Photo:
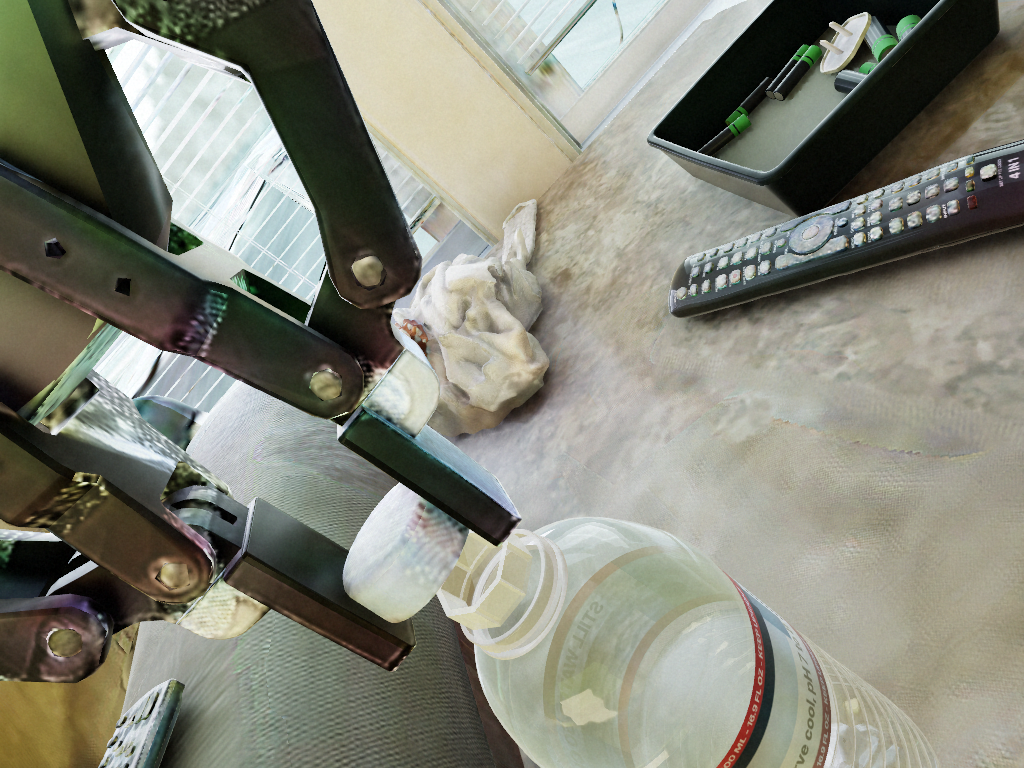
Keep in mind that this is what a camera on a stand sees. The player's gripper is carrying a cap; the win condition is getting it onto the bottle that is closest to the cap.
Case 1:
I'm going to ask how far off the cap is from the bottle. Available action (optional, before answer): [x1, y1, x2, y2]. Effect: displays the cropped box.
[320, 460, 590, 730]
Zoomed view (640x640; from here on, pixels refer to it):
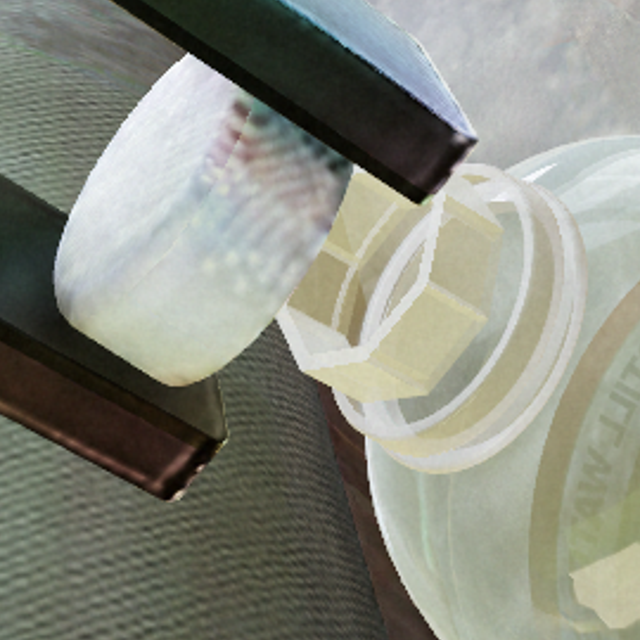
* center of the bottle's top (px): (358, 255)
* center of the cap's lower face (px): (253, 231)
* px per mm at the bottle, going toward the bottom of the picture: 11.6
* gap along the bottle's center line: 14 mm
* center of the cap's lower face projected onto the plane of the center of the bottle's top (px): (375, 300)
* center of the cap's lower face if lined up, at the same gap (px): (239, 187)

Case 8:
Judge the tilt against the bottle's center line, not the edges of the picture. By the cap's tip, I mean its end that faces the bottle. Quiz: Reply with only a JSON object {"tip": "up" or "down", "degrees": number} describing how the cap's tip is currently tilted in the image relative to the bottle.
{"tip": "down", "degrees": 3}

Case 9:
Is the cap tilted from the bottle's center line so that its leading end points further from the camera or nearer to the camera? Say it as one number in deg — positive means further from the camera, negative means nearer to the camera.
-9

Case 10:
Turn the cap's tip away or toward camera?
away

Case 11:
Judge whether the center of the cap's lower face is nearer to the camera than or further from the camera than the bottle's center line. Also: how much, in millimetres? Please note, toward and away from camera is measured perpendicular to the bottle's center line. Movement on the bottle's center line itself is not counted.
5 mm nearer

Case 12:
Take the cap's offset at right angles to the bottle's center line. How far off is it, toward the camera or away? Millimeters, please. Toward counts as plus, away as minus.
+5 mm
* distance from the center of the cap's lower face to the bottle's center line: 6 mm
